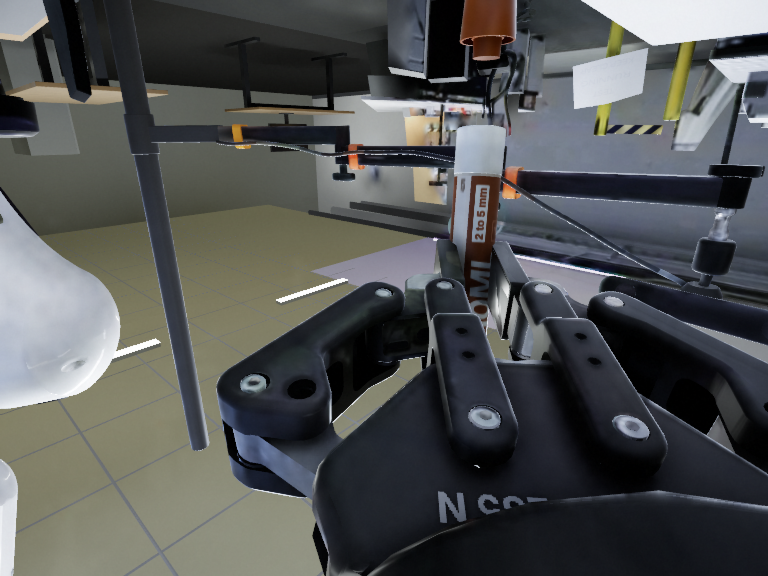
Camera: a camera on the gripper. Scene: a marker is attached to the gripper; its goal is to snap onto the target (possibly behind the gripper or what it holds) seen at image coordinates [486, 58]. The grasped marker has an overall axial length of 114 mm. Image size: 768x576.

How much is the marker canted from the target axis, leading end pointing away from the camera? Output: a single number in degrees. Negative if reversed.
10
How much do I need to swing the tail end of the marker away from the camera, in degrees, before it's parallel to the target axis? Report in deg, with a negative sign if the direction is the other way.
10
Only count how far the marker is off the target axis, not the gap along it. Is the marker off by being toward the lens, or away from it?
Away from the lens, 4 mm.
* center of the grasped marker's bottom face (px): (481, 129)
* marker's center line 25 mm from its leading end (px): (475, 198)
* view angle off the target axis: 82°
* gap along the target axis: 23 mm
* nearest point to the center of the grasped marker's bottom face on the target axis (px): (481, 129)
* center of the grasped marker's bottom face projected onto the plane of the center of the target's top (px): (486, 60)
